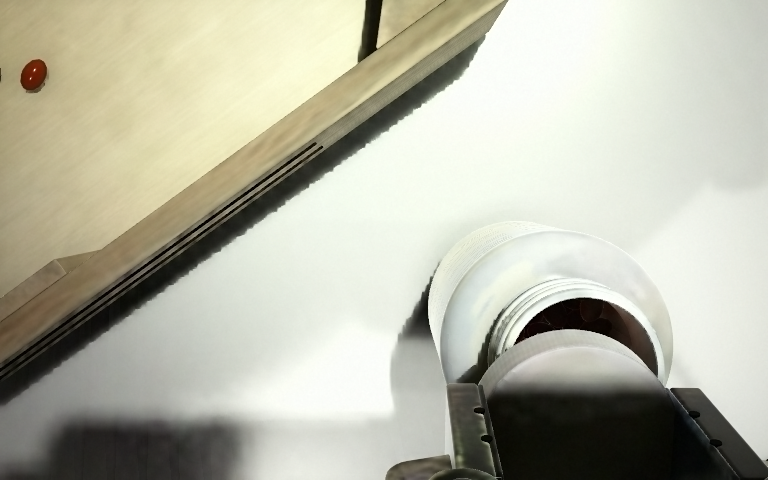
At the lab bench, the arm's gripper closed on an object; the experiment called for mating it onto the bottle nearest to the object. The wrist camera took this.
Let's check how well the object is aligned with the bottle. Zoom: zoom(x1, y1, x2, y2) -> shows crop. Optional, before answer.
zoom(378, 90, 768, 480)
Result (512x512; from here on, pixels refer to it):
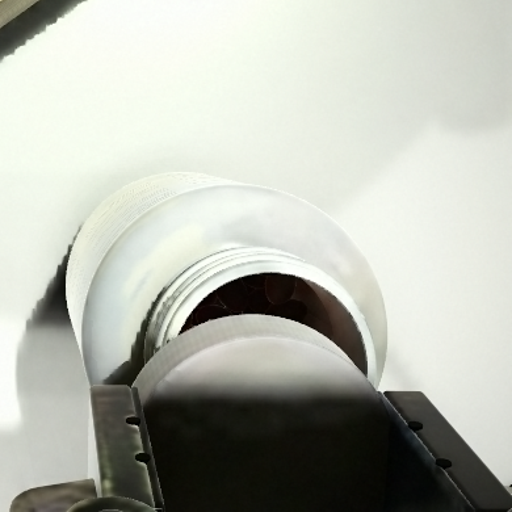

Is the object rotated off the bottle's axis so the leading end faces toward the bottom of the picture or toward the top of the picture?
Up

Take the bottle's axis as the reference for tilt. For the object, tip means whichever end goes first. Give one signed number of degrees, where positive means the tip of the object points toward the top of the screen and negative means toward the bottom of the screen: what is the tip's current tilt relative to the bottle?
5

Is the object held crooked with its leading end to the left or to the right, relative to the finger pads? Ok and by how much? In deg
0°

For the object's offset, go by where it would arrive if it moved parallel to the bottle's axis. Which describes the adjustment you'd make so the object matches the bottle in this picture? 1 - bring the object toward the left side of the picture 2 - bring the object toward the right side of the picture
2

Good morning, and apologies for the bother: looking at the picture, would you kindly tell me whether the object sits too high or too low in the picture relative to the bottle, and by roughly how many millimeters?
Too low, by 9.9 mm

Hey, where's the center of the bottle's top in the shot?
[269, 369]

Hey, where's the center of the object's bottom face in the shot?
[247, 438]

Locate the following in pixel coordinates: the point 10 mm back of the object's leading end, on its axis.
[261, 464]

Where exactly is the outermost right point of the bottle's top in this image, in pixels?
[378, 369]

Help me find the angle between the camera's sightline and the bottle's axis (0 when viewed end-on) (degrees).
19°

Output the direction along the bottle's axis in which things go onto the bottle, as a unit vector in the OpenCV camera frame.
[0.00, -0.07, 1.00]

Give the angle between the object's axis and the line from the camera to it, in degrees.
25°

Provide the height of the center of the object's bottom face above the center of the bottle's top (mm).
3.9 mm

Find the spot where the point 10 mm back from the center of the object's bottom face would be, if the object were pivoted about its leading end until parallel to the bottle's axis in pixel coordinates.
[262, 457]

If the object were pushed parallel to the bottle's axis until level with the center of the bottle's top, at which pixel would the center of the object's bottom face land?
[241, 430]

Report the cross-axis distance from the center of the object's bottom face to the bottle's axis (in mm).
10.8 mm
